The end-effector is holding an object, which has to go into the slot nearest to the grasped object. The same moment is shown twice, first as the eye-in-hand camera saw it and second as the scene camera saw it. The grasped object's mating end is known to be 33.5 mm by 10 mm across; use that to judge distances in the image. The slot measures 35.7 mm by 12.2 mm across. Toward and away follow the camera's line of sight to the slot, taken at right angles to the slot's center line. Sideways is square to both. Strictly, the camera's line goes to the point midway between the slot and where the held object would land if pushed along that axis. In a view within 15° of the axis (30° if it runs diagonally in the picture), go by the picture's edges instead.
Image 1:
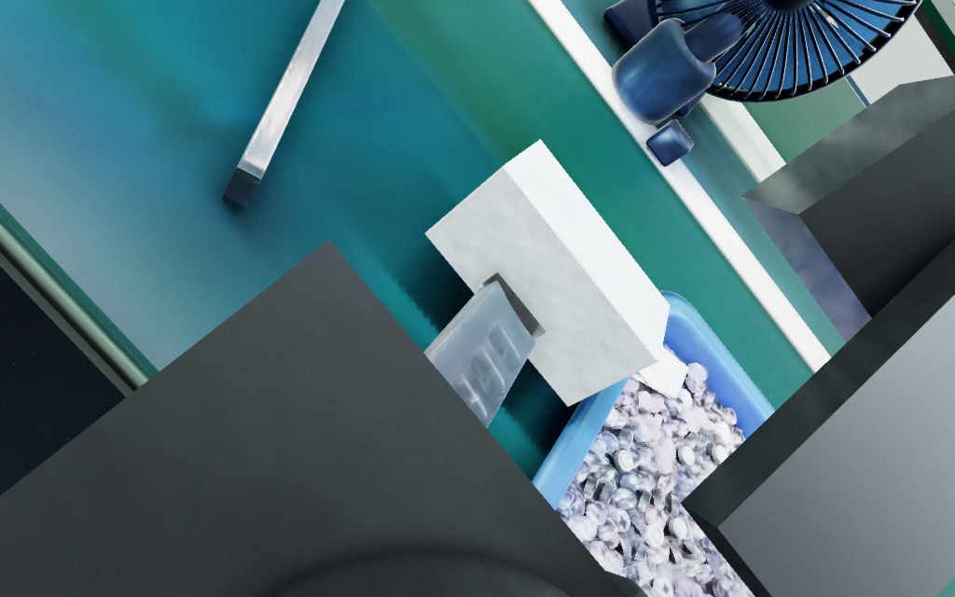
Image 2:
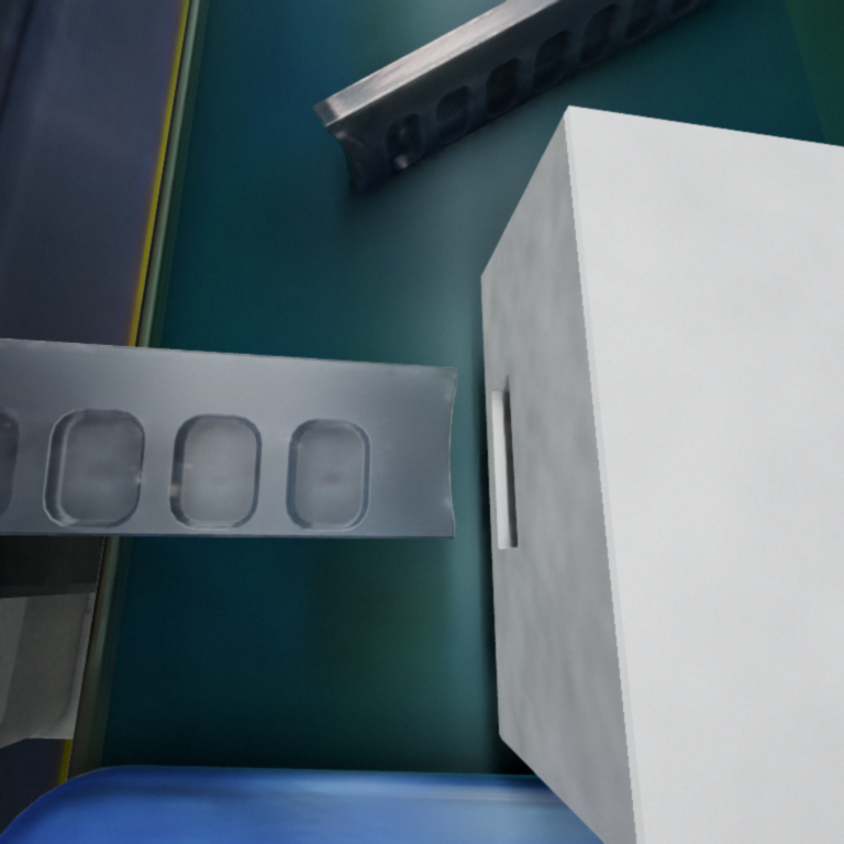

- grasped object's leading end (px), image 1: (508, 315)
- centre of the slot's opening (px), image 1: (512, 308)
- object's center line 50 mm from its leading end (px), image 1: (465, 375)
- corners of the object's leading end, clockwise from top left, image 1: (479, 288), (497, 279), (536, 343), (518, 350)
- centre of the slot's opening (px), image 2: (503, 461)
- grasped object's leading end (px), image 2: (451, 453)
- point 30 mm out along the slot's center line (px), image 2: (361, 457)
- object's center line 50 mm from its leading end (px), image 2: (191, 443)
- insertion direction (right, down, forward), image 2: [0.99, 0.04, 0.16]
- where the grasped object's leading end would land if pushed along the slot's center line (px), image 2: (507, 454)
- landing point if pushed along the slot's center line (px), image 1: (516, 304)
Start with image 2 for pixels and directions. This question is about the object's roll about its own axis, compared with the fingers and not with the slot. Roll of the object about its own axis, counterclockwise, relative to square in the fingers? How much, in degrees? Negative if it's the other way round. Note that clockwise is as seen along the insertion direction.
-8
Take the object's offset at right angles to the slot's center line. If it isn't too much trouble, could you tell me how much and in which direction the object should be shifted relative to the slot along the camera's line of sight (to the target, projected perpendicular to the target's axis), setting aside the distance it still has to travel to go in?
2.8 mm away from the camera
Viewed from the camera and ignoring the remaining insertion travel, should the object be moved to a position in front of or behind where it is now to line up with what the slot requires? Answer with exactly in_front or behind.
behind
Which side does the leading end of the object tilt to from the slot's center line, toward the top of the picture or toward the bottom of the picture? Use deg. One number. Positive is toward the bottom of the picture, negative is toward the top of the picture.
0
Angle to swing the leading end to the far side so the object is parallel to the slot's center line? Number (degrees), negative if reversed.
0
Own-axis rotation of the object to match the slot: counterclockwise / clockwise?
counterclockwise
